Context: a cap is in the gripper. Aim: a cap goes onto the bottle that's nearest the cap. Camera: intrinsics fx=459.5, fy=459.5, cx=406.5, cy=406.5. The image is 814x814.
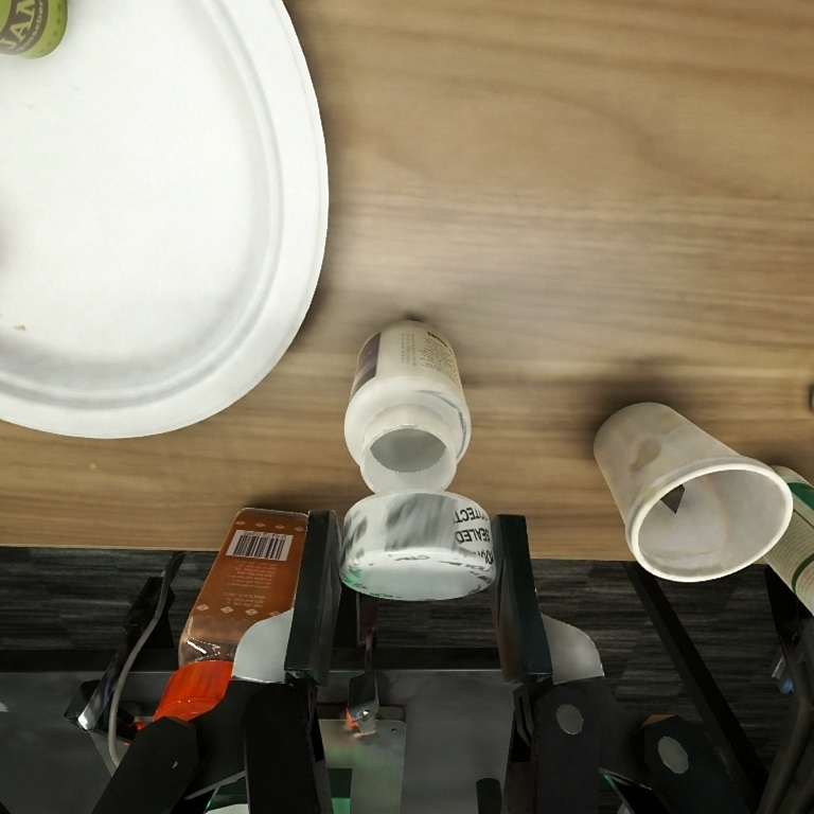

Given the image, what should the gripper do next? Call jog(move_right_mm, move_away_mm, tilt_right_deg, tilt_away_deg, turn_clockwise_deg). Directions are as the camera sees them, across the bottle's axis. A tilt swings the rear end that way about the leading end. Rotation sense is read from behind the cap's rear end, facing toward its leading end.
jog(-1.9, 0.5, 2, -24, 0)
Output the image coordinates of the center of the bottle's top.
[408, 466]
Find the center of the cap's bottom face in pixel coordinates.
[416, 519]
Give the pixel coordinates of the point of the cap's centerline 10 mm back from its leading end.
[416, 555]
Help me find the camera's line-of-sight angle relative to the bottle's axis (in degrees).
36
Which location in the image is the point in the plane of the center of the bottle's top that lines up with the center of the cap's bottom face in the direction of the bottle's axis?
[414, 464]
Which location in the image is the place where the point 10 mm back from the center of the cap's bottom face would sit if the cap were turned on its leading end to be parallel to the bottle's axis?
[417, 546]
